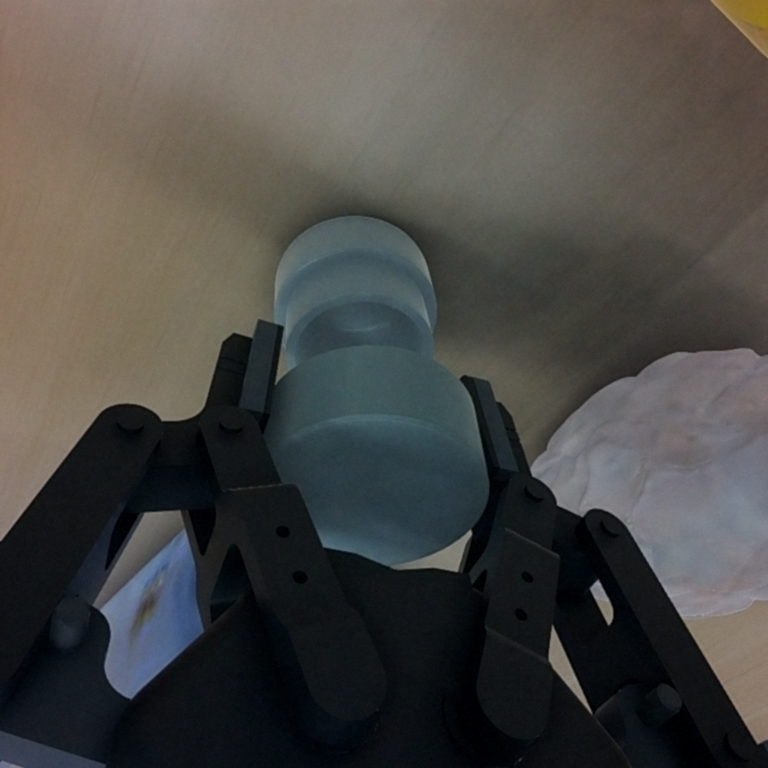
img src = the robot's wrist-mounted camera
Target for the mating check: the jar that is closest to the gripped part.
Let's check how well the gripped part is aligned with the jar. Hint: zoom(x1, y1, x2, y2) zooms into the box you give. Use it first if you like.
zoom(150, 130, 580, 560)
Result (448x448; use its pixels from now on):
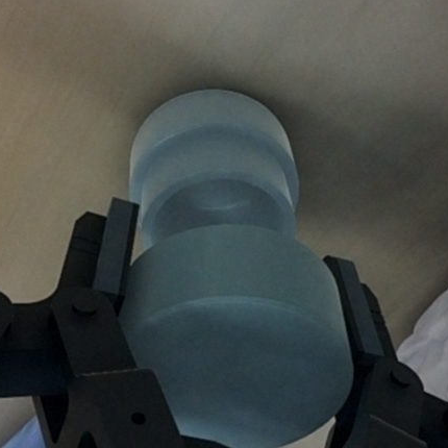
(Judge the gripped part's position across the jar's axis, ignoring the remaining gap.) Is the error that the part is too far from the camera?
No
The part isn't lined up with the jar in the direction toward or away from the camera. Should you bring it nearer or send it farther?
Farther
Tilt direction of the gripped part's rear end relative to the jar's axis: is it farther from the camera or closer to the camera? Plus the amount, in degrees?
0 degrees
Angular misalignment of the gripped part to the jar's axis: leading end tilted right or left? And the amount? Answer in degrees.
3 degrees right
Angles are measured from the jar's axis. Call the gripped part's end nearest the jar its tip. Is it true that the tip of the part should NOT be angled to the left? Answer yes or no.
no
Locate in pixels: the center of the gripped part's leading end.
(227, 310)
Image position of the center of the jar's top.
(219, 235)
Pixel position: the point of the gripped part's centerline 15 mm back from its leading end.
(229, 358)
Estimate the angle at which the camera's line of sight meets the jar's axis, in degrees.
39
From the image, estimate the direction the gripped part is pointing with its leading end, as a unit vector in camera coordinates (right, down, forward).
[-0.04, -0.66, 0.75]
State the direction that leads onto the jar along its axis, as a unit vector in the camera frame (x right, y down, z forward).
[-0.10, -0.66, 0.75]
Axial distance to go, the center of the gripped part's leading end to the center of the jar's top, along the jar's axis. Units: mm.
35.8 mm
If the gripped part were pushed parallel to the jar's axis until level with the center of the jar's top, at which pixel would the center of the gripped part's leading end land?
(217, 220)
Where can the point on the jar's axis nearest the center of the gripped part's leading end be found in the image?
(229, 326)
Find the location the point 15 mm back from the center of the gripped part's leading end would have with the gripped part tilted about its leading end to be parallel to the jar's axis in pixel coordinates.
(233, 358)
